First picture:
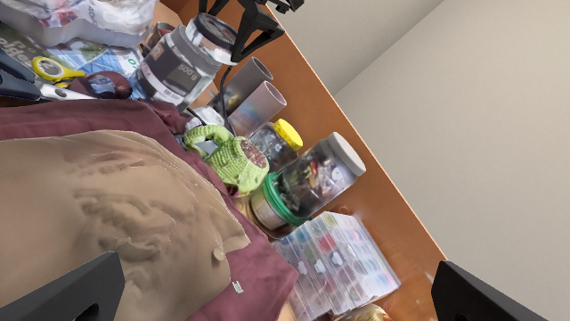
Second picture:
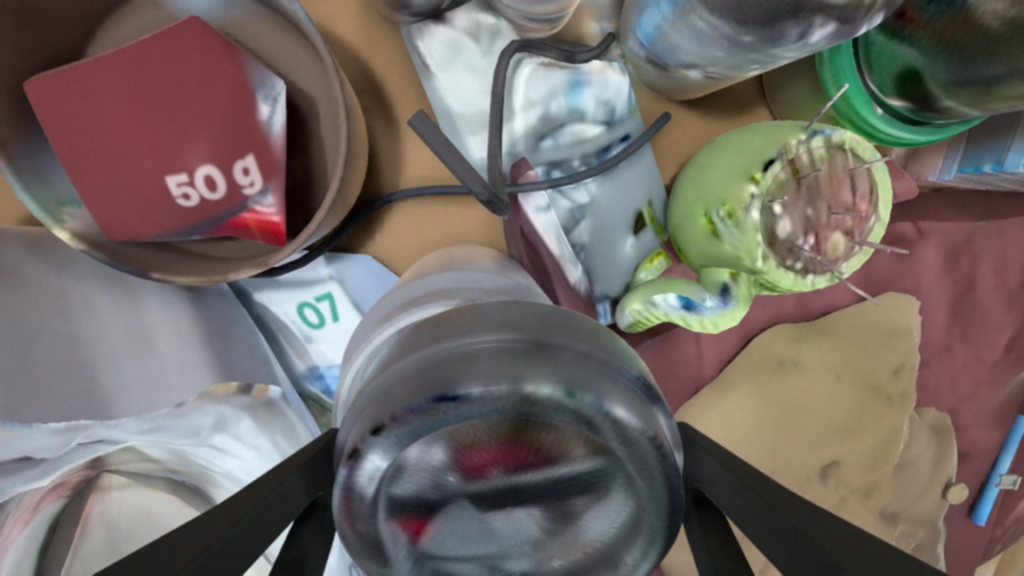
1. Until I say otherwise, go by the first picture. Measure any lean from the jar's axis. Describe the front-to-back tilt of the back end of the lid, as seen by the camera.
Leaning toward the camera
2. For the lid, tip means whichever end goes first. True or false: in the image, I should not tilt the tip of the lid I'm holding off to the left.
False
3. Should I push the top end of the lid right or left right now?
Right
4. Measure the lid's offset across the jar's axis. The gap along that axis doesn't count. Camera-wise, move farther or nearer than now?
Farther
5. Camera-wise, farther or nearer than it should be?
Nearer
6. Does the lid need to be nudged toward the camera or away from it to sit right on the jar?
Away from it
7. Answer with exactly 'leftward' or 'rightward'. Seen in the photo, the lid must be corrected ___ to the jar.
leftward
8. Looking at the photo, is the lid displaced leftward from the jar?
No
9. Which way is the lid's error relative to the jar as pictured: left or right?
Right
